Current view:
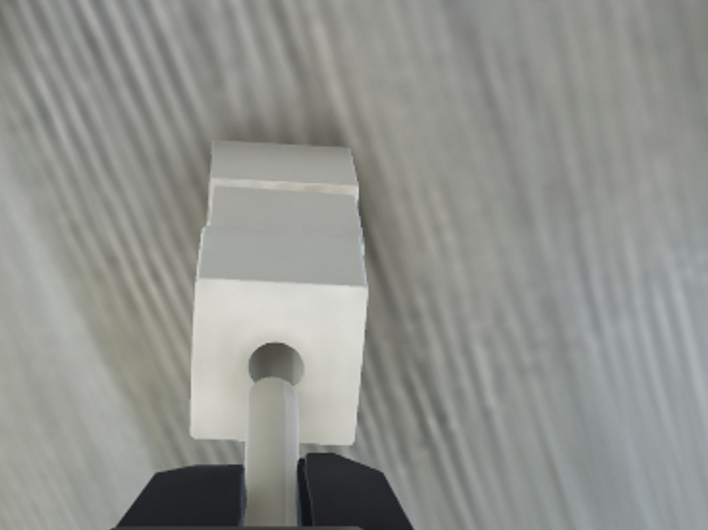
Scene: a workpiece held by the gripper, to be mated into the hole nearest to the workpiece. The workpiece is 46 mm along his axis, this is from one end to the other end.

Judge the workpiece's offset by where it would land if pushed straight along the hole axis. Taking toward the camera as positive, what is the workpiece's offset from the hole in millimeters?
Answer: -5 mm
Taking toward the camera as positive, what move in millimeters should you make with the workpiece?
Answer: 5 mm
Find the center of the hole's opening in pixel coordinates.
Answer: (275, 367)
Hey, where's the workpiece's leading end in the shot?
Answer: (272, 398)
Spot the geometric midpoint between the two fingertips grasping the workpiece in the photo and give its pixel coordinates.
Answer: (272, 523)
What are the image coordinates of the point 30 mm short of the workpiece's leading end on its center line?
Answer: (271, 491)
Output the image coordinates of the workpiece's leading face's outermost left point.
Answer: (247, 398)
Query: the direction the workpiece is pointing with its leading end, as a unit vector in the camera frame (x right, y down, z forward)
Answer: [0.05, -0.49, 0.87]
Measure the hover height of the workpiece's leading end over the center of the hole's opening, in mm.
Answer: 2 mm
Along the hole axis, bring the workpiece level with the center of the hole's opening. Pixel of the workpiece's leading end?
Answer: (272, 392)
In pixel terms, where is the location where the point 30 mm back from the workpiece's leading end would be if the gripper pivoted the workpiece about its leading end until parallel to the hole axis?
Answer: (274, 488)
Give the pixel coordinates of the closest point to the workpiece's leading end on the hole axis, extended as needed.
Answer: (275, 373)
